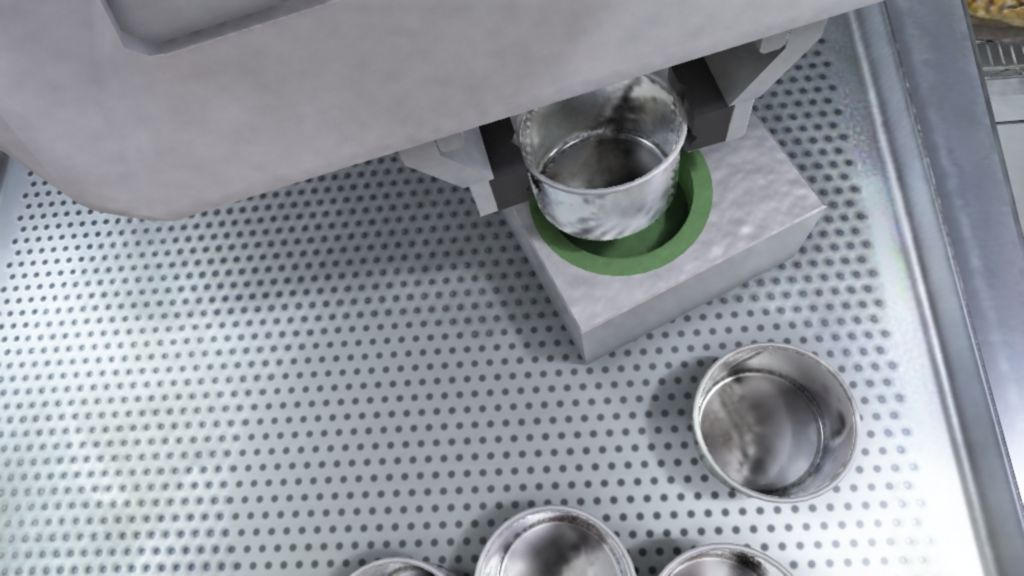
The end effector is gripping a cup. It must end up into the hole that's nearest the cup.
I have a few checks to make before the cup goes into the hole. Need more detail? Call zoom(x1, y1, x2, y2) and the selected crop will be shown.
zoom(500, 30, 810, 340)
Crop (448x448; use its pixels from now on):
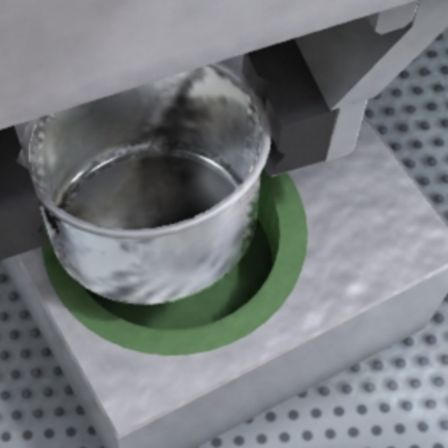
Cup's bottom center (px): [152, 224]
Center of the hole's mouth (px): [171, 232]
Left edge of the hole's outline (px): [66, 234]
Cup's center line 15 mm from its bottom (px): [146, 171]
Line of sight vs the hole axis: 27 degrees
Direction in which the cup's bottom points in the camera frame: [0.18, 0.50, 0.84]
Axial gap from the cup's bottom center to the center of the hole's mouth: 6 mm
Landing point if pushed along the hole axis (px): [152, 237]
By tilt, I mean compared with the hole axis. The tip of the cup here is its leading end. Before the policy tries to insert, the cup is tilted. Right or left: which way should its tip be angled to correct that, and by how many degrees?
Left, 3 degrees
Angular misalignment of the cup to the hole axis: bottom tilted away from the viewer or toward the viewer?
Toward
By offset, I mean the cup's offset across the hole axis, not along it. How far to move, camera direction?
1 mm away from the camera.
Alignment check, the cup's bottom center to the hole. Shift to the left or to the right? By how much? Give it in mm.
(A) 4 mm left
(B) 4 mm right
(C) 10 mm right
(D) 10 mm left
B
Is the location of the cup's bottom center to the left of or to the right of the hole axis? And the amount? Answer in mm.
4 mm left
